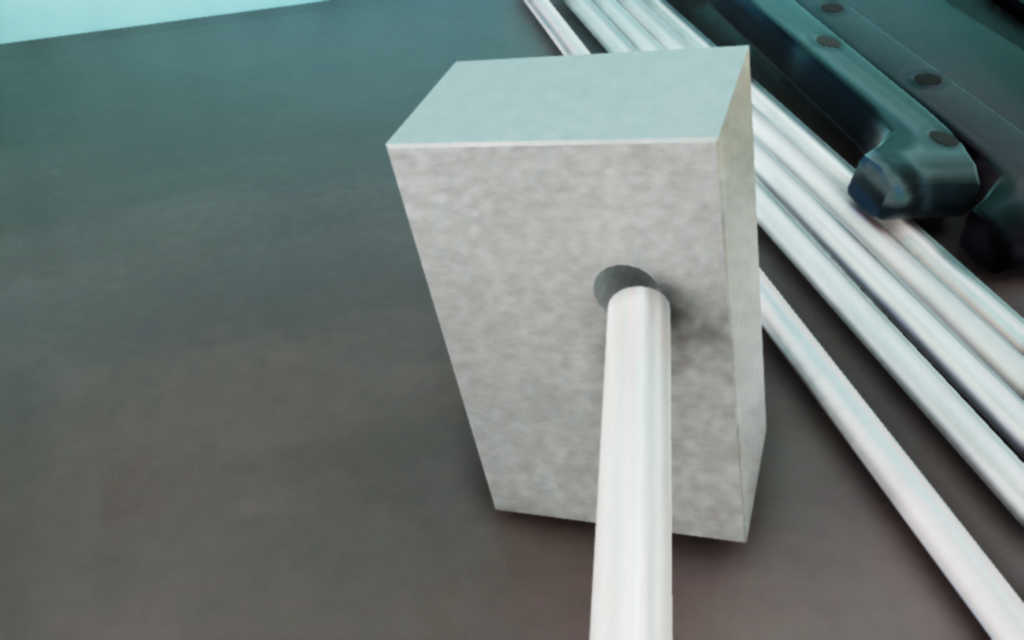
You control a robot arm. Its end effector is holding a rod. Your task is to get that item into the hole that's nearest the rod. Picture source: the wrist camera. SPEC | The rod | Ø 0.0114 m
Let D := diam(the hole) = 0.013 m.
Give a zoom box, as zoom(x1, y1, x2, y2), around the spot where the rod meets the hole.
zoom(480, 240, 770, 530)
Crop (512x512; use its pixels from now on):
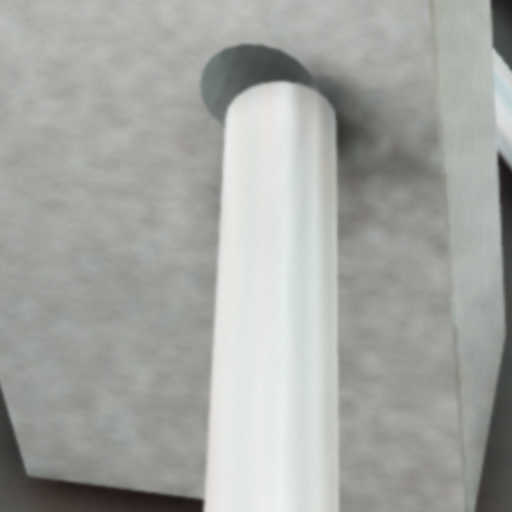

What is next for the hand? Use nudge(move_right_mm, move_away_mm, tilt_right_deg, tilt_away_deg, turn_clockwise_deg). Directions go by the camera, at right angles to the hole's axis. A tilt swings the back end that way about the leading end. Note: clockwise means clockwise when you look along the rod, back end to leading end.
nudge(-3.1, 0.8, -13, -4, 0)
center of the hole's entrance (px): (259, 94)
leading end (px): (280, 119)
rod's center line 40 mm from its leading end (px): (272, 441)
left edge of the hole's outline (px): (201, 73)
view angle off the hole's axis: 40 degrees
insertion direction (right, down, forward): [0.32, -0.62, 0.72]
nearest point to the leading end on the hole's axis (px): (251, 115)
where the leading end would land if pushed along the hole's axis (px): (288, 98)
